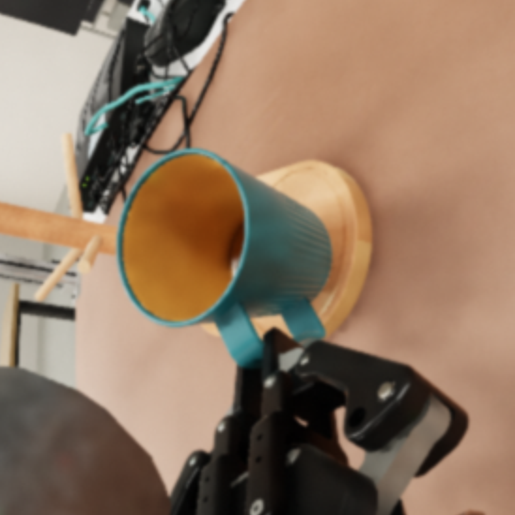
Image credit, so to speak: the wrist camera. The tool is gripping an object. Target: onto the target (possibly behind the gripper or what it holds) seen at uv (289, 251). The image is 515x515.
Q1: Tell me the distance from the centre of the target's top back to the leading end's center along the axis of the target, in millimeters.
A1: 26 mm
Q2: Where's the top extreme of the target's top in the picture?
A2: (308, 167)
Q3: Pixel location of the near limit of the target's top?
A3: (347, 264)
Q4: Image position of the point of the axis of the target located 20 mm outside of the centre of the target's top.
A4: (265, 245)
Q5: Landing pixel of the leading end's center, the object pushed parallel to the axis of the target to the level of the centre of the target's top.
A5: (314, 265)
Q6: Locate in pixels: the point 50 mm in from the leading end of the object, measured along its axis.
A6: (235, 248)
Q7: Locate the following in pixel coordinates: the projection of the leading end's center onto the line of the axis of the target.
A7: (258, 243)
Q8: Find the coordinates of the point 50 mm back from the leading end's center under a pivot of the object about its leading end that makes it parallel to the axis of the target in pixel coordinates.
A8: (211, 242)
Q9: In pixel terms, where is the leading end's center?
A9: (282, 258)
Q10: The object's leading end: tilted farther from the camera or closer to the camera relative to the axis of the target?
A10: Farther
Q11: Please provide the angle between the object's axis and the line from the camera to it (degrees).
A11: 30.6°
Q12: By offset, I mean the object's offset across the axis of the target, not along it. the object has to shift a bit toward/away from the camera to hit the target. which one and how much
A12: away, 31 mm
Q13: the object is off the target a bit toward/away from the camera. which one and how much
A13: toward, 31 mm
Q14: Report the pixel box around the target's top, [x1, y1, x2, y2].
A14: [241, 168, 351, 338]
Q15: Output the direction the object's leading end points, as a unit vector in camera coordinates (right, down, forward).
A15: [0.49, 0.07, 0.87]
